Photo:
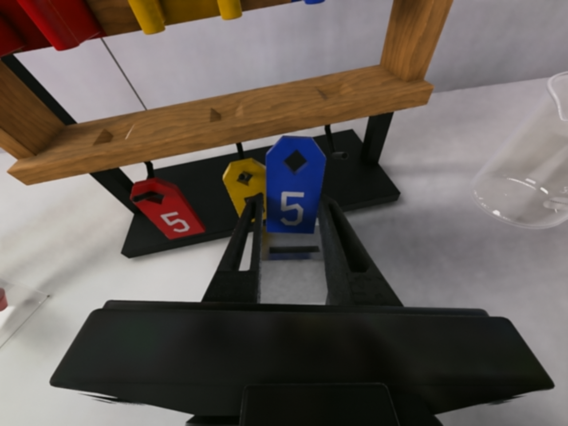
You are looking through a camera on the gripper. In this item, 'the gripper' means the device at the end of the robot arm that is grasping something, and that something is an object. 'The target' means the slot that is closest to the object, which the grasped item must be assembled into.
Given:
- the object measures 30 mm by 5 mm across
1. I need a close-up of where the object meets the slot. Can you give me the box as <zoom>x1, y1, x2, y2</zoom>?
<zoom>180, 90, 380, 290</zoom>
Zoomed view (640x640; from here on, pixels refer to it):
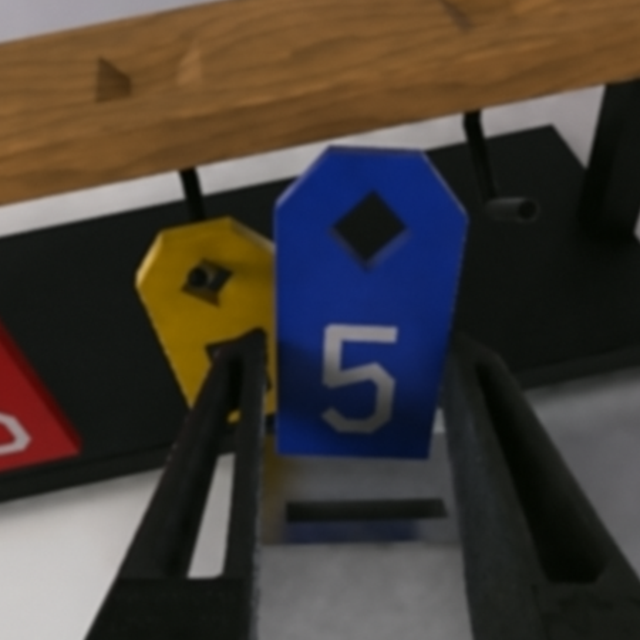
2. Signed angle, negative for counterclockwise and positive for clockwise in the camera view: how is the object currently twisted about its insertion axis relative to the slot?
5°
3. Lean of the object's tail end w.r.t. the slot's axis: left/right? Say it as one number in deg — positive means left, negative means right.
-1
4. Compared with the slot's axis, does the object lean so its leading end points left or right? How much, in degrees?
1° left
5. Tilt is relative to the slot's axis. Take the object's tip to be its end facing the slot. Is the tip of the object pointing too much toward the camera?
No
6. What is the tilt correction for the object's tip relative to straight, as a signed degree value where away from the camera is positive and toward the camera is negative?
-4°
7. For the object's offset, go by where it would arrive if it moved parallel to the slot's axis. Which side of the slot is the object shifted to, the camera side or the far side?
The far side, 9 mm.
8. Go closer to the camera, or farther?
Closer.
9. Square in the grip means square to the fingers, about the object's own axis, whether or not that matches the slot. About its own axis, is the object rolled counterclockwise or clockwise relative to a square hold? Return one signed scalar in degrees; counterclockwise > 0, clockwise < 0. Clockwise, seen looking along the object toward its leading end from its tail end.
-1
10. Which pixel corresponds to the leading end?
(352, 450)
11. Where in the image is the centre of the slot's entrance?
(366, 510)
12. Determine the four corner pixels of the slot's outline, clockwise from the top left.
(285, 501), (442, 497), (449, 518), (285, 522)
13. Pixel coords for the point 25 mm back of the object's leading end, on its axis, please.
(360, 341)
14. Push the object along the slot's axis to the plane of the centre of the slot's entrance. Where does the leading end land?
(350, 480)
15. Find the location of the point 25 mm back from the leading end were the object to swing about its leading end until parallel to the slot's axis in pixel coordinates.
(359, 336)
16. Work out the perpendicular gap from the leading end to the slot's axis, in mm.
10
